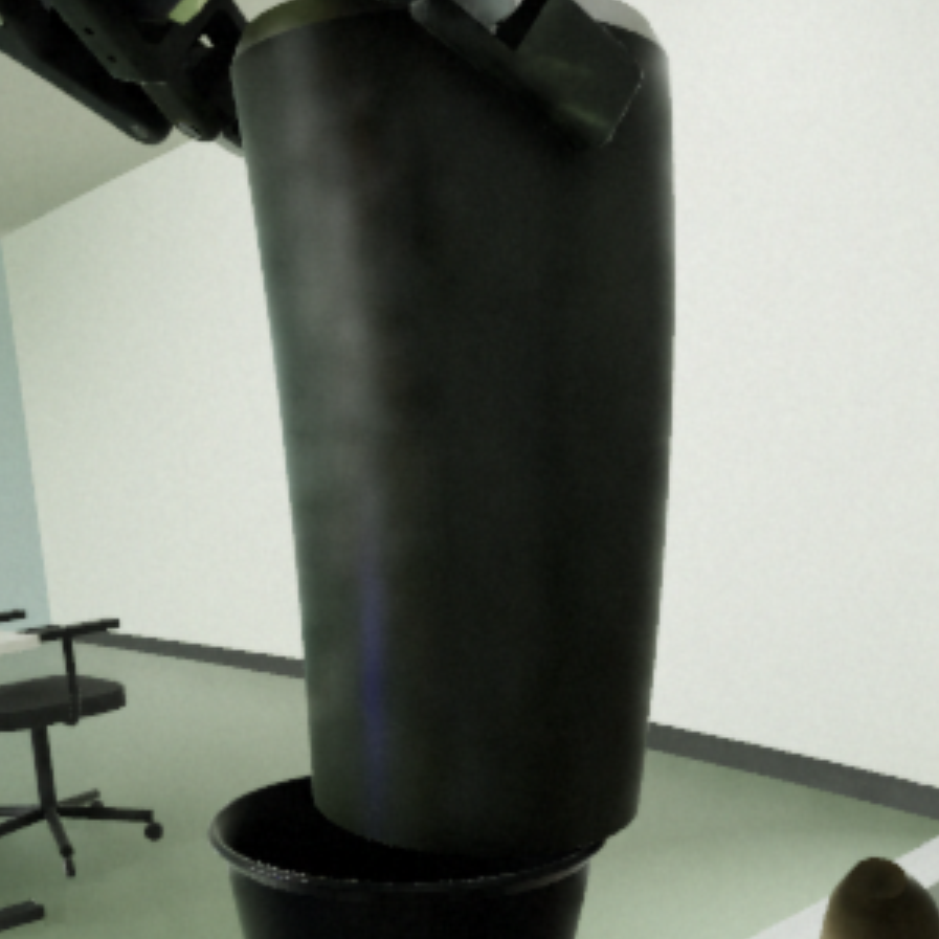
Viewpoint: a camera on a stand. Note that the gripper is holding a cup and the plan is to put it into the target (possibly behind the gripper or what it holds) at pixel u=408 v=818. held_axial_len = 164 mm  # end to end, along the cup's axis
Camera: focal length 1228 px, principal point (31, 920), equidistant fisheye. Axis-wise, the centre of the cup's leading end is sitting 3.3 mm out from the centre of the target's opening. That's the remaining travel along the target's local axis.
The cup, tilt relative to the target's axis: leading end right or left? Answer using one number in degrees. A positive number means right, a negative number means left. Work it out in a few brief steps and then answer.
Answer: Leading end at (476, 795)
50 mm back along its center line: (475, 562)
If it were straight, that would be at (466, 560)
The difference has a component of 9.0 px right
At about 4.83 px/mm, that's 9.0 / 4.83 = 1.9 mm
Its top leans asin(1.9 / 50) = 2° that way, so its leading end points left
Final answer: -2
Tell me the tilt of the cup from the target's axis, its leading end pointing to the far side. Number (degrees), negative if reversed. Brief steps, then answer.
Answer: If it were straight, the cup would be seen about 74° from end-on
It's seen about 71° from end-on
Its top leans 74 - 71 = 3° to the near side, so its leading end points to the far side
Final answer: 3
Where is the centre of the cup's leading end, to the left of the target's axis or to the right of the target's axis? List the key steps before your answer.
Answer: Leading end at (476, 795), target at (408, 818)
Gap along the axis ≈ 3.3 mm
Pushed straight in, it lands at (476, 810)
Its miss has a component of 67.7 px right
Scale that way ≈ 4.62 px/mm
Offset = 67.7 / 4.62 = 14.7 mm
Final answer: right
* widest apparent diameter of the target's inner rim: 379 px
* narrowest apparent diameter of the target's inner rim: 116 px
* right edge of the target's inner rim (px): (599, 815)
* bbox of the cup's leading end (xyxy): [313, 746, 638, 857]
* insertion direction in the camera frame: [0.13, 0.93, 0.35]
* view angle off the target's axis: 73°
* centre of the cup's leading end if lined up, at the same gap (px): (408, 803)
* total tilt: 4°
